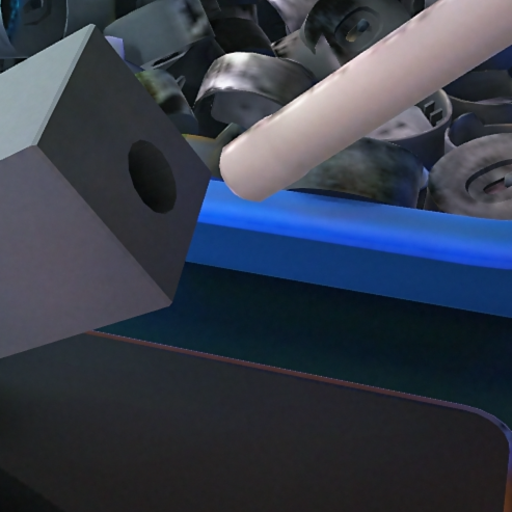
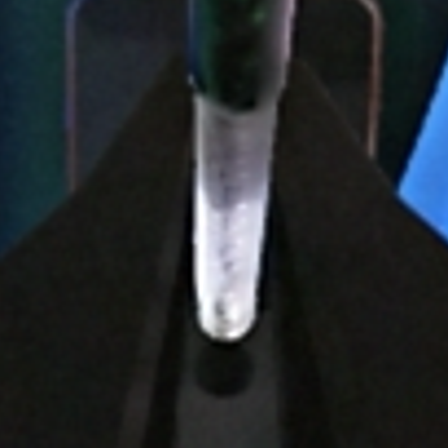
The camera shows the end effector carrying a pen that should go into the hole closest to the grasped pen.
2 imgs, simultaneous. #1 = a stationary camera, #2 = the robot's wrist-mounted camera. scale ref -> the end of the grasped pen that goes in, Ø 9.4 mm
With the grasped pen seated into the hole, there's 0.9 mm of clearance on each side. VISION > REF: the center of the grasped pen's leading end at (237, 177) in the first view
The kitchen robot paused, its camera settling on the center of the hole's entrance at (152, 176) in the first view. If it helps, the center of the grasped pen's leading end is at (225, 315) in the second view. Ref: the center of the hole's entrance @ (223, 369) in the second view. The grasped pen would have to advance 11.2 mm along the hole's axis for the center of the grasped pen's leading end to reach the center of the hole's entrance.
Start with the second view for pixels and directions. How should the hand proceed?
Swing the pen's tail end 11 degrees further from the camera, pivoting on its leading end. Shift the pen 4.8 mm nearer to the camera. Then slide it straight in.
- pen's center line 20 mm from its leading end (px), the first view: (357, 98)
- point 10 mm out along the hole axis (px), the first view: (212, 152)
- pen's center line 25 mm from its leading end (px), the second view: (228, 266)
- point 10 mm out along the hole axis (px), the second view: (224, 343)
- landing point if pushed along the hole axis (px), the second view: (223, 345)
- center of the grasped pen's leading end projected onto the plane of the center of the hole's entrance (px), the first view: (170, 203)
